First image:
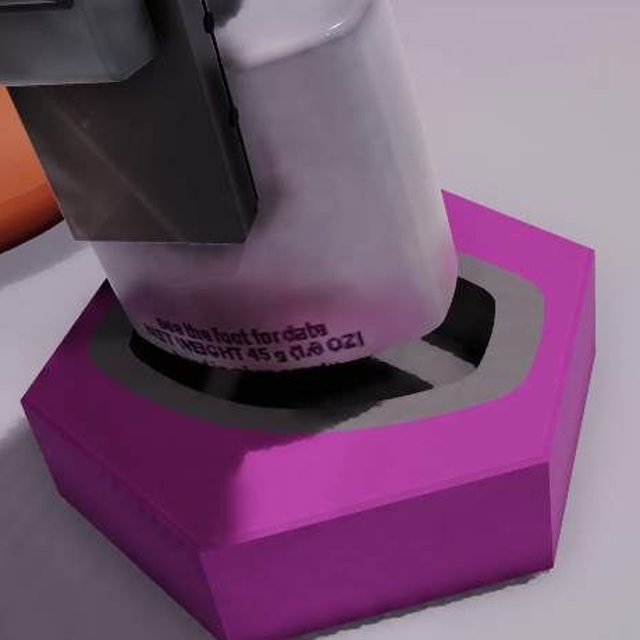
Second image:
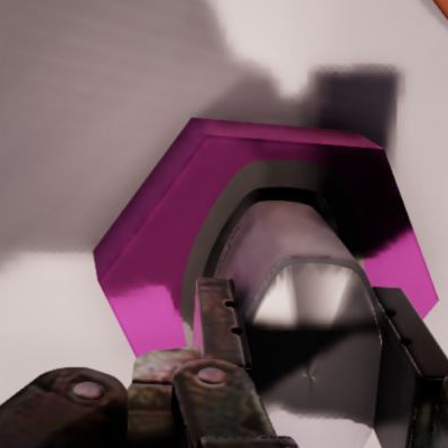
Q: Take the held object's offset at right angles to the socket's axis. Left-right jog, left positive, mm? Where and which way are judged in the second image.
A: -1.6 mm

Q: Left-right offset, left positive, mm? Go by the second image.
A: 1.6 mm

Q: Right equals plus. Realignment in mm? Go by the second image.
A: 1.6 mm

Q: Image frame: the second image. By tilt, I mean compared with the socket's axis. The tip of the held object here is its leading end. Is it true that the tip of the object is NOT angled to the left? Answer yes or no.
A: yes

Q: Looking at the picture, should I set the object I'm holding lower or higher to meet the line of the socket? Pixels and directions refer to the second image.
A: lower

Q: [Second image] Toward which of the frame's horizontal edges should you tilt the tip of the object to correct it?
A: Toward the top edge

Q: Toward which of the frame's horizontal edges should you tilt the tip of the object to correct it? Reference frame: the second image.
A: Toward the top edge
